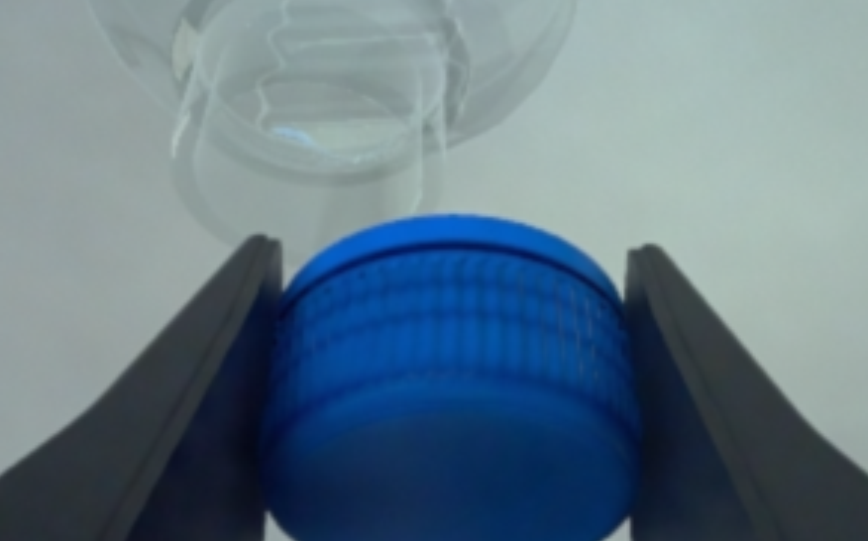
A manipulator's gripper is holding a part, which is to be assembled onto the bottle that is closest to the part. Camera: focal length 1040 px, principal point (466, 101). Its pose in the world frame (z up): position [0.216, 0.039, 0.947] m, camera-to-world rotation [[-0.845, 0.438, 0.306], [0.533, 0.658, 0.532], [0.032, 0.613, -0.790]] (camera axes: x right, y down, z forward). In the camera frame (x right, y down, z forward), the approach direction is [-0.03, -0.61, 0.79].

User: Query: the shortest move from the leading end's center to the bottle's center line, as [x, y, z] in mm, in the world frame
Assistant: [7.4, -13.5, 0.0]
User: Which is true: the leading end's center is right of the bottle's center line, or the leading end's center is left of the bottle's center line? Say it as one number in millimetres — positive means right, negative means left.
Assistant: 14.1
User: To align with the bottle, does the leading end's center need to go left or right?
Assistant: left
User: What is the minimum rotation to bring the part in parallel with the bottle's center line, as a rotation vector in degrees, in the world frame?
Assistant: [2, -2, 0]
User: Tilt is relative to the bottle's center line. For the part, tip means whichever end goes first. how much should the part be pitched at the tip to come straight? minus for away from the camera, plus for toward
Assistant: -3°
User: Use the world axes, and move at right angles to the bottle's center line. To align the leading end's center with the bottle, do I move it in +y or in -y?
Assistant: -y
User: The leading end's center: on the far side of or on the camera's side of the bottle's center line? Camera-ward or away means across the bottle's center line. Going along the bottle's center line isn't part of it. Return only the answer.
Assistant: far side
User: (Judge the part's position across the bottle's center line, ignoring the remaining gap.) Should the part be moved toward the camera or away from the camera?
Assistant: toward the camera
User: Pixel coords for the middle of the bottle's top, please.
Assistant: (308, 175)
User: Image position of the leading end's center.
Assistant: (450, 333)
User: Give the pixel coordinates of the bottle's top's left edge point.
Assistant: (167, 169)
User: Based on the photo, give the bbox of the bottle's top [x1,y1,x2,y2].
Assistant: [169, 64, 445, 270]
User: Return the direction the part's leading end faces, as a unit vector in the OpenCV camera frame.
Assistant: [-0.02, -0.65, 0.76]
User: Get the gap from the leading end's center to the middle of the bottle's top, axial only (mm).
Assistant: 13.6
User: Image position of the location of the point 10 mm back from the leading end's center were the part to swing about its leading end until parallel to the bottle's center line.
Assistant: (452, 427)
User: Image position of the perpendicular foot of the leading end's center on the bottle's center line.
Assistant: (294, 281)
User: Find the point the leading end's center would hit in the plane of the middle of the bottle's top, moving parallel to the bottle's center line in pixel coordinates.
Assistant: (447, 227)
